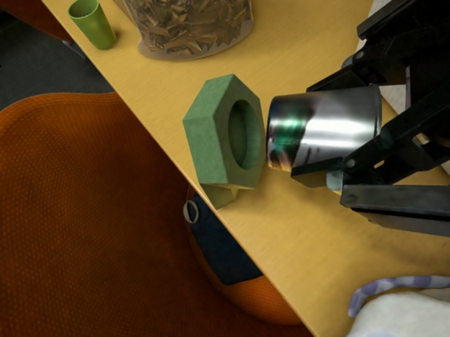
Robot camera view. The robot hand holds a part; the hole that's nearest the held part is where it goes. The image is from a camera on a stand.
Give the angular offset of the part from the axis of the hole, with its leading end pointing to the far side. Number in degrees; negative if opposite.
-13
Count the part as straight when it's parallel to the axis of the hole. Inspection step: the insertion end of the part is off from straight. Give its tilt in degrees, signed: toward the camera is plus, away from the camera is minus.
13°
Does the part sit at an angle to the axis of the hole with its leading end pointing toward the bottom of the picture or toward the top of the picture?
up
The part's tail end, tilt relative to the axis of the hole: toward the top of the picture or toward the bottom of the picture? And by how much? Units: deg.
9° down
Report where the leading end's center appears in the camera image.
(271, 132)
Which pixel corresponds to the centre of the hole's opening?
(246, 135)
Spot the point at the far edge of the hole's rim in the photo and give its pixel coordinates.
(259, 133)
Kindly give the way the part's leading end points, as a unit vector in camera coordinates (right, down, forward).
[-0.95, -0.09, 0.30]
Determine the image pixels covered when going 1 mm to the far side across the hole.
0.6
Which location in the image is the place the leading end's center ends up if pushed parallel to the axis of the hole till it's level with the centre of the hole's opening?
(245, 135)
